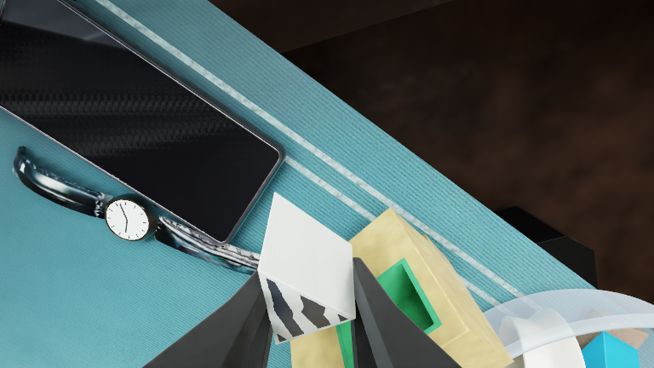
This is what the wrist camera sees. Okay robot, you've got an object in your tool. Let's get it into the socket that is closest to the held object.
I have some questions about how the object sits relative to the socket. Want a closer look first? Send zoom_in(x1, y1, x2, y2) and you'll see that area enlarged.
zoom_in(150, 68, 450, 368)
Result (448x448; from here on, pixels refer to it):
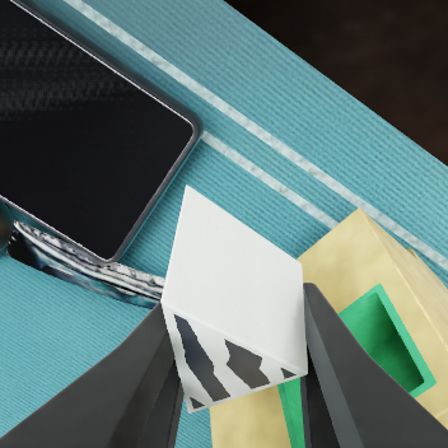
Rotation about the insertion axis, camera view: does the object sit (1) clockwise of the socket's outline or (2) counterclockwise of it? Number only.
1
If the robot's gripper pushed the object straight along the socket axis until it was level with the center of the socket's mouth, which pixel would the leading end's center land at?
[316, 373]
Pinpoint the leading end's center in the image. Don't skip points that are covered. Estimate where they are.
[246, 338]
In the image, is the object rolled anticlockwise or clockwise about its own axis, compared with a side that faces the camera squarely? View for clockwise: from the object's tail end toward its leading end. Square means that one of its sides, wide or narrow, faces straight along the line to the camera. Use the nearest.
Anticlockwise
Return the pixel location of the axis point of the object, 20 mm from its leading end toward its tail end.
[189, 309]
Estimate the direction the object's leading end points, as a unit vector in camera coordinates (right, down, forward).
[0.68, 0.54, 0.50]
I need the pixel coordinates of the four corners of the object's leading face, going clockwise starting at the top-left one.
[202, 313], [303, 263], [309, 375], [189, 414]
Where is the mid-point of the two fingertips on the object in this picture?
[247, 297]
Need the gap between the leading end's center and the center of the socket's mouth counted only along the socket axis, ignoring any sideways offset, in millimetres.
30.5 mm
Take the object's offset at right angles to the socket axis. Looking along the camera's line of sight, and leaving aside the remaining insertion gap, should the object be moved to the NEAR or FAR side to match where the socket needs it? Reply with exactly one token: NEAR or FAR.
NEAR
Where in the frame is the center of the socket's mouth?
[341, 371]
